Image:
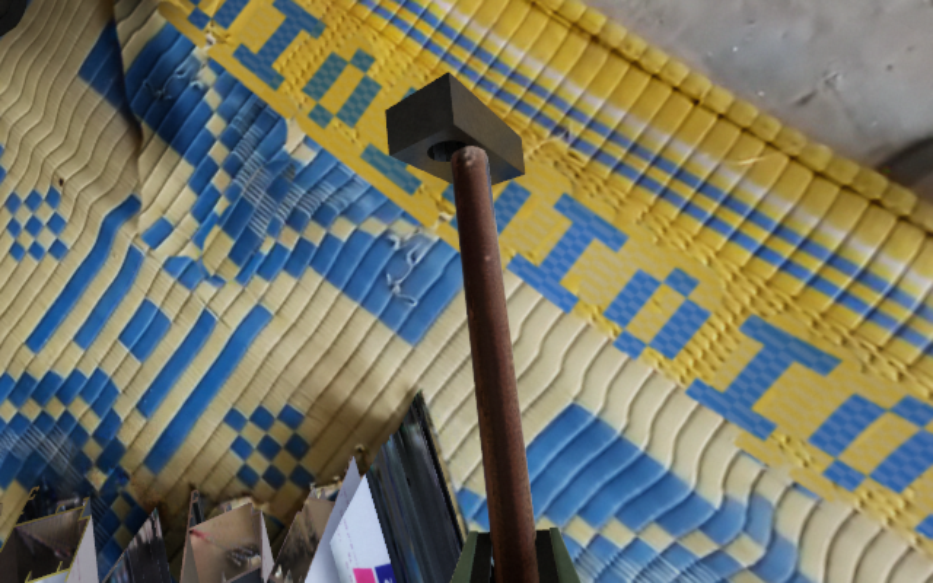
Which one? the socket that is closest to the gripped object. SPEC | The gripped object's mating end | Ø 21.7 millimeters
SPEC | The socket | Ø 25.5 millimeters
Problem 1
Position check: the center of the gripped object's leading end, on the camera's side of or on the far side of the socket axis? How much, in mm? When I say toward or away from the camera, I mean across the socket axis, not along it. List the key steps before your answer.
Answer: Leading end at [468, 156], socket at [448, 151]
Gap along the axis ≈ 5.2 mm
Pushed straight in, it lands at [467, 148]
Its miss has a component of 1.8 px towards the camera
Scale that way ≈ 0.83 px/mm
Offset = 1.8 / 0.83 = 2.2 mm
Answer: camera's side, 2.2 mm
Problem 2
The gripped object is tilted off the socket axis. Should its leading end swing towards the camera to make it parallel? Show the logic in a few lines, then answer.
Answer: If it were straight, the gripped object would be seen about 64° from end-on
It's seen about 58° from end-on
Its rear end leans 64 - 58 = 6° towards the camera, so its leading end points away from the camera
Answer: yes
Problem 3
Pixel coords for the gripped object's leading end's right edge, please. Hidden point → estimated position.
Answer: [486, 154]
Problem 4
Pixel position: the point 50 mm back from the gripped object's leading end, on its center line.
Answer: [478, 237]
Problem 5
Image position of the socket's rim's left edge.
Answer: [427, 154]
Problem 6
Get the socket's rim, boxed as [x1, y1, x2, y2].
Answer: [427, 140, 470, 161]
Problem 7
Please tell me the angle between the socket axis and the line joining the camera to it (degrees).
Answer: 63°
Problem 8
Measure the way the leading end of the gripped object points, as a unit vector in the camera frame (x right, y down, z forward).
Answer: [-0.11, -0.98, 0.18]
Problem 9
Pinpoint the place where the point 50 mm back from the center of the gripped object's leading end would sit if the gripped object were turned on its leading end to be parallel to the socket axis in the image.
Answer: [477, 240]
